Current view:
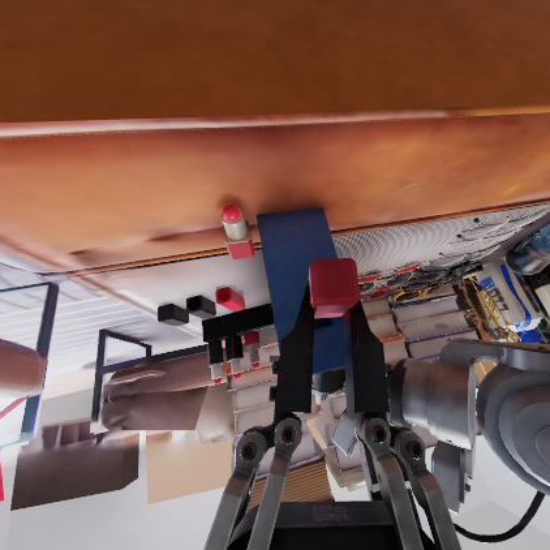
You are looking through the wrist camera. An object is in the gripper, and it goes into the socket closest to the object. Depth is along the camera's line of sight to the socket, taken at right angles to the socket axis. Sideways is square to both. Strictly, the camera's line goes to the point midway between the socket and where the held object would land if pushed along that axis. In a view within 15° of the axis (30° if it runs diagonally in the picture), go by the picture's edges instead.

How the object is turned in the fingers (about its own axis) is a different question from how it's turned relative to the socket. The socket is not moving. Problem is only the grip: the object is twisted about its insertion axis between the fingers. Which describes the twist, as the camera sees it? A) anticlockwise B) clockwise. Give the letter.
A
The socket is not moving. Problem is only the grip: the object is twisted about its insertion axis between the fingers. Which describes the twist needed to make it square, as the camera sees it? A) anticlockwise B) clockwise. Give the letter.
B
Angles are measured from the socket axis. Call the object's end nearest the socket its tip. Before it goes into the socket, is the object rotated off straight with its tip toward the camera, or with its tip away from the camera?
It's rotated with its tip away from the camera.
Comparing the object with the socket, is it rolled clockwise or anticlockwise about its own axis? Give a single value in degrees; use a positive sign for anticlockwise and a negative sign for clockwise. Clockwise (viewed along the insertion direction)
-8
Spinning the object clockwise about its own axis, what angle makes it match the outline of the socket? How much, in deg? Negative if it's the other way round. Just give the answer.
-8
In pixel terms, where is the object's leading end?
(325, 300)
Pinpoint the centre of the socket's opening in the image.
(319, 312)
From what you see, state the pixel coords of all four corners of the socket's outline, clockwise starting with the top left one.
(301, 300), (329, 295), (337, 323), (307, 330)
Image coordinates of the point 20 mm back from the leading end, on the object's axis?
(329, 293)
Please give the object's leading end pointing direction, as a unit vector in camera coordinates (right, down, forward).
[-0.10, 0.30, 0.95]
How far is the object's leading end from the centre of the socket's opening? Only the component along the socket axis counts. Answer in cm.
Hard to tell at this size: about 1.20 to 3.10 cm. A closer look would help.
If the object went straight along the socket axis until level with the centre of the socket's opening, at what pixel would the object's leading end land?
(319, 312)
